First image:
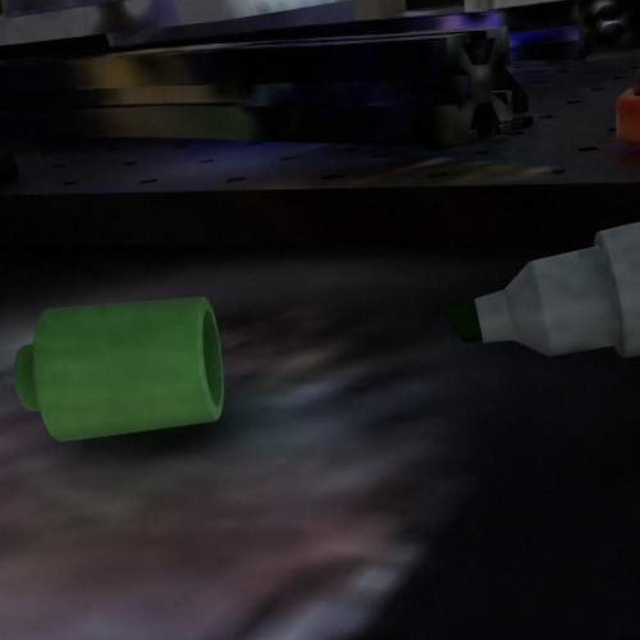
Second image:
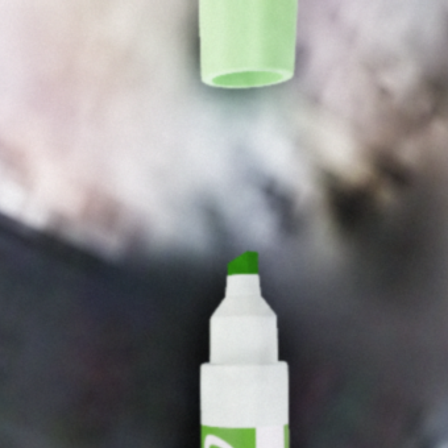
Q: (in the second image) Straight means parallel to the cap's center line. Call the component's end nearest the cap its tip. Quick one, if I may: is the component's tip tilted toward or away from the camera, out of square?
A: Away

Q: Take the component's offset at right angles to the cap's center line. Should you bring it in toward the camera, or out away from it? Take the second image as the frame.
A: Out away from it
